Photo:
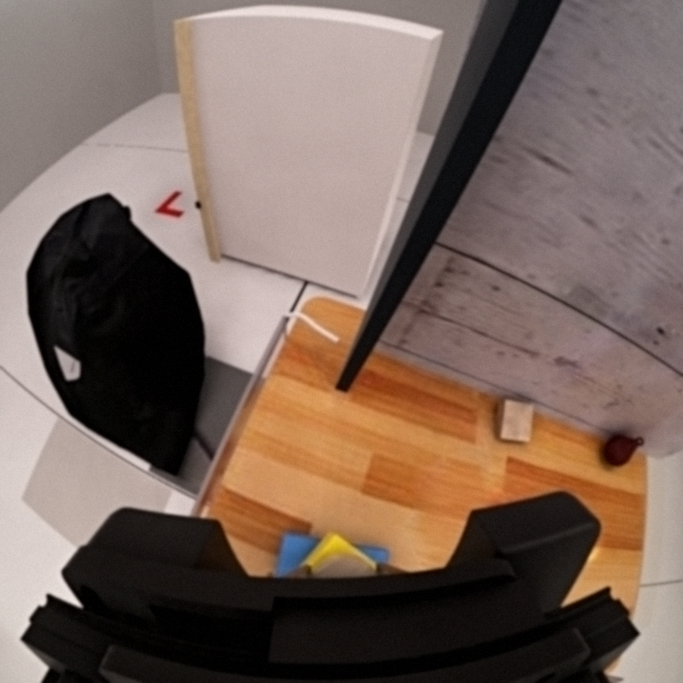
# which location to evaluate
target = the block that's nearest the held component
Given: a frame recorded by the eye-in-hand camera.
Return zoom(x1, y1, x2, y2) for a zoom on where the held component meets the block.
zoom(290, 513, 460, 683)
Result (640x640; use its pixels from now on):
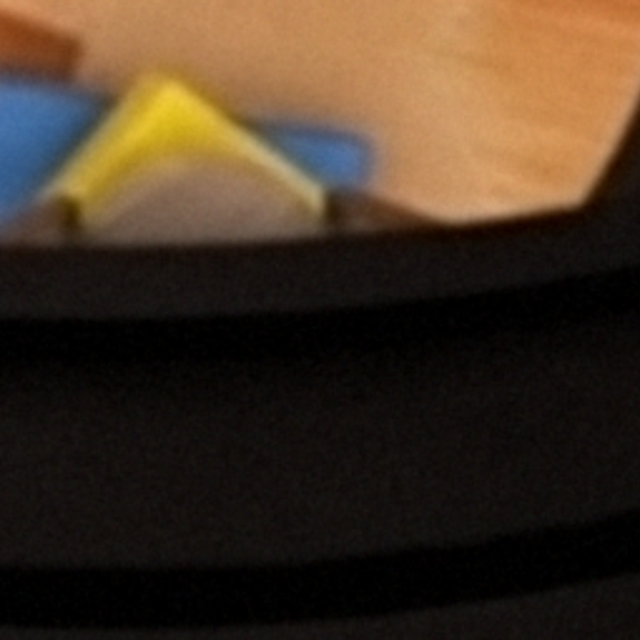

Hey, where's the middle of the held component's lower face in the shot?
(203, 259)

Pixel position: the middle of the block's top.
(193, 232)

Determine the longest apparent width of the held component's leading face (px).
240 px

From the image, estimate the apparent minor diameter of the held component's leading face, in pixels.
217 px

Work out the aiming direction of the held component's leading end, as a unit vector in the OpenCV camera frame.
[0.00, 0.53, 0.85]

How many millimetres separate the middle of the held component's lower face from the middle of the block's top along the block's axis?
Hard to tell when looking along the axis: probably 2 to 21 mm. A side view would help.

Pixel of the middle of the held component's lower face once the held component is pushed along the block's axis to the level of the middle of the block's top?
(196, 251)

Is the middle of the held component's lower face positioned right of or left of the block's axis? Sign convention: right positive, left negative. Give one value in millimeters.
0

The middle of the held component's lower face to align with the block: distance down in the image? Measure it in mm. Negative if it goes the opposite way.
-3

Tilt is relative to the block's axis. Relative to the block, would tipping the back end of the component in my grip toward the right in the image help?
Yes

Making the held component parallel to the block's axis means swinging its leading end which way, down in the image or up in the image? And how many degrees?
up, 1 degree
